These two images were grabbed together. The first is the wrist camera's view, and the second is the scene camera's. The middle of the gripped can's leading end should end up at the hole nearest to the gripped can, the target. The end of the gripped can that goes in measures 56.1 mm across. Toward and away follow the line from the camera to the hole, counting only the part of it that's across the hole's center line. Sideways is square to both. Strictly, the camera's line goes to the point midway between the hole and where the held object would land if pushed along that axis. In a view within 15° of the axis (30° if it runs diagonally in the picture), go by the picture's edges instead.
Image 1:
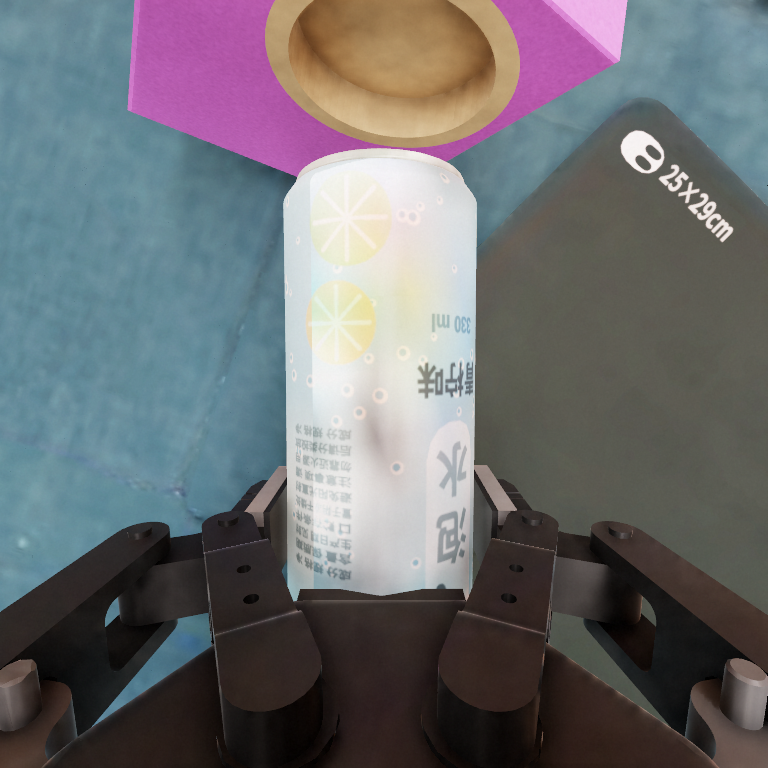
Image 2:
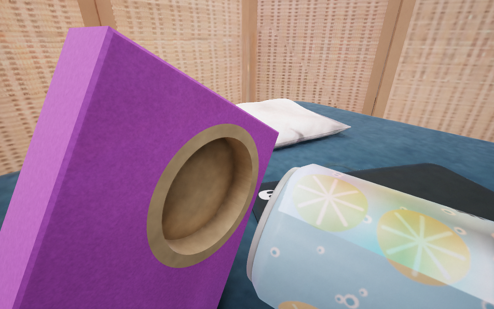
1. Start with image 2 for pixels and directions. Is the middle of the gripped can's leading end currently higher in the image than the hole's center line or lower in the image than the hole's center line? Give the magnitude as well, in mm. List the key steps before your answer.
Leading end at (275, 221), hole at (215, 196)
Gap along the axis ≈ 34.4 mm
Pushed straight in, it lands at (217, 190)
Its miss has a component of 5.9 px toward the top of the picture
Scale that way ≈ 2.02 px/mm
Offset = 5.9 / 2.02 = 2.9 mm
=> 2.9 mm higher
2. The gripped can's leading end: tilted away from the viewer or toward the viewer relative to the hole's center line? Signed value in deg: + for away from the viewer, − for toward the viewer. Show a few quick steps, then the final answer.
If it were straight, the gripped can would be seen about 69° from end-on
It's seen about 78° from end-on
Its back end leans 78 - 69 = 9° away from the viewer, so its leading end points toward the viewer
=> -9
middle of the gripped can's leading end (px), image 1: (380, 185)
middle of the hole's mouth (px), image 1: (391, 77)
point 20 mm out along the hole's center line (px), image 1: (382, 142)
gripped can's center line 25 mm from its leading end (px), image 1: (379, 272)
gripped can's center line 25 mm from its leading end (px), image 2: (335, 249)
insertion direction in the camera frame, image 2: [-0.78, -0.29, 0.55]
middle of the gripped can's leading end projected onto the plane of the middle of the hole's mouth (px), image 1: (395, 70)
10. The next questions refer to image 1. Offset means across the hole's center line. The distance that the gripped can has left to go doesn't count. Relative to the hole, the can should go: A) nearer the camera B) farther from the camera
B
